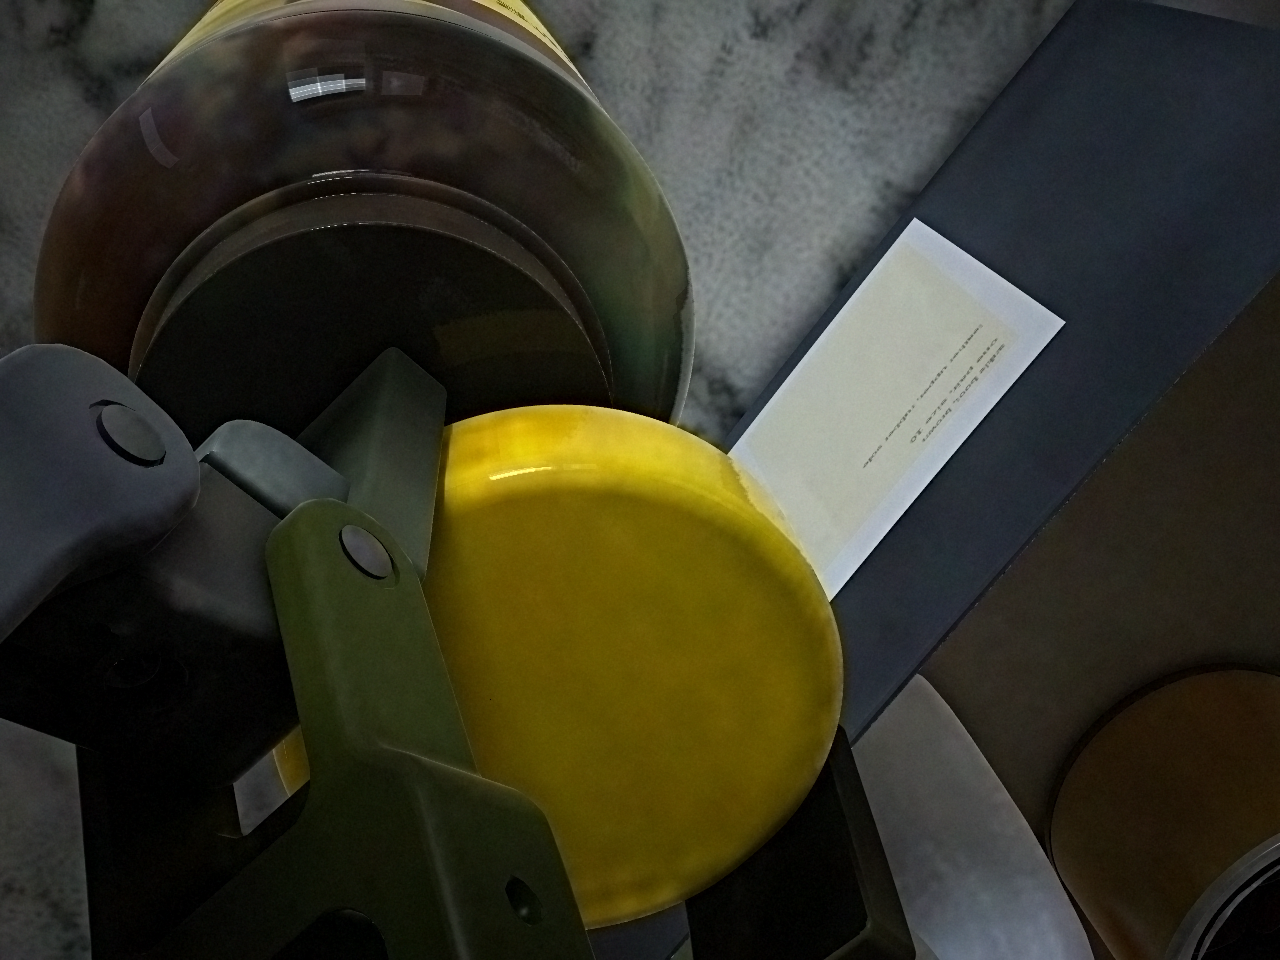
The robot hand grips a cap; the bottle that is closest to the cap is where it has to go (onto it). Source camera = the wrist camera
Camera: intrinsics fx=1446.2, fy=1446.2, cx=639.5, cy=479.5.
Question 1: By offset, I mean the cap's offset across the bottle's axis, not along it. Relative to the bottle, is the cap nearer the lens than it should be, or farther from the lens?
Farther
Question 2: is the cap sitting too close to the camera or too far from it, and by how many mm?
too far from the camera, 21 mm
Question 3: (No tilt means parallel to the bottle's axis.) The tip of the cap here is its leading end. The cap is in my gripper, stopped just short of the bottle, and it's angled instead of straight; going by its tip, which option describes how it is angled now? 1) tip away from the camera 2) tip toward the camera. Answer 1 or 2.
2
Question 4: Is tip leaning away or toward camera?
toward
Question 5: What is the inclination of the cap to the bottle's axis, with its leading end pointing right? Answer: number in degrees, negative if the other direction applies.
+1
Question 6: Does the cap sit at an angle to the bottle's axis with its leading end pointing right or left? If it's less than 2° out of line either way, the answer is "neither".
neither
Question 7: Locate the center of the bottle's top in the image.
(378,452)
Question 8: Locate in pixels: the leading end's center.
(552,644)
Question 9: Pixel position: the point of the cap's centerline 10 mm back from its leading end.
(561,697)
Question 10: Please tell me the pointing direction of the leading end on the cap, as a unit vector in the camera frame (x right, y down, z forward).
[-0.14, -0.44, 0.89]
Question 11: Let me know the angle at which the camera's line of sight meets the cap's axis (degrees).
33
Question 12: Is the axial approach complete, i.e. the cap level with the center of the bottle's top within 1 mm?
no
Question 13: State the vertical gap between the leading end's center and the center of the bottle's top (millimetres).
7
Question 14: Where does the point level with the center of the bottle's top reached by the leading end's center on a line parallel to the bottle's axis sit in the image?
(545,610)
